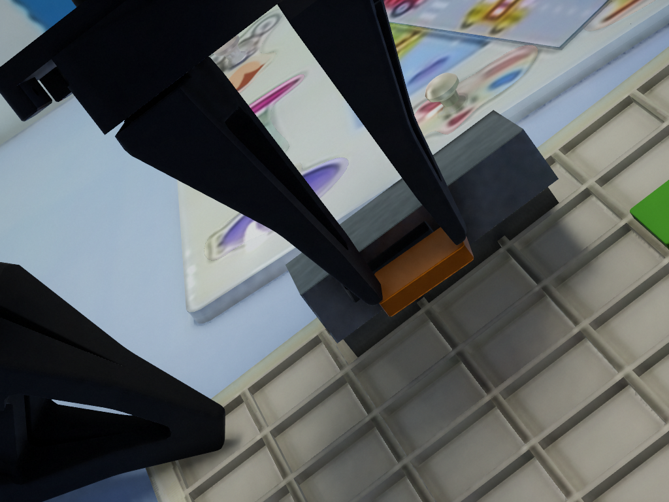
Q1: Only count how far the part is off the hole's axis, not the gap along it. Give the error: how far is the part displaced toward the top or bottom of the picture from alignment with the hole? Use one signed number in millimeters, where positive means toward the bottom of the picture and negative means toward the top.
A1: -3.4 mm

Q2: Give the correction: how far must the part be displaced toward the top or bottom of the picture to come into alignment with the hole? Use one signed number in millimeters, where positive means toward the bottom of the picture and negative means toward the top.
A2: +3.4 mm

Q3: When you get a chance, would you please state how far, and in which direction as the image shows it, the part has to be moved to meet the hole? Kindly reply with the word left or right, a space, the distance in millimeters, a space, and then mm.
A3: left 6.9 mm

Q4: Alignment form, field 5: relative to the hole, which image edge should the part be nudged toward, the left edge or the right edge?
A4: Left edge

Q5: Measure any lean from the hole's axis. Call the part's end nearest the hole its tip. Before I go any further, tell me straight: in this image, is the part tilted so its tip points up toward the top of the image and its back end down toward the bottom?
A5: Yes

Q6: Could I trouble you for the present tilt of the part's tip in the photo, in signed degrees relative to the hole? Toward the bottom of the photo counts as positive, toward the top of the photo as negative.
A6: -5°

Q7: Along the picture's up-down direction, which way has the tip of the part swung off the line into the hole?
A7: Upward

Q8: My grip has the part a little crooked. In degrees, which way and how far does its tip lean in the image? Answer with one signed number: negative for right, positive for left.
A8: -5°

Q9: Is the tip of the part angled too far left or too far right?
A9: Too far right
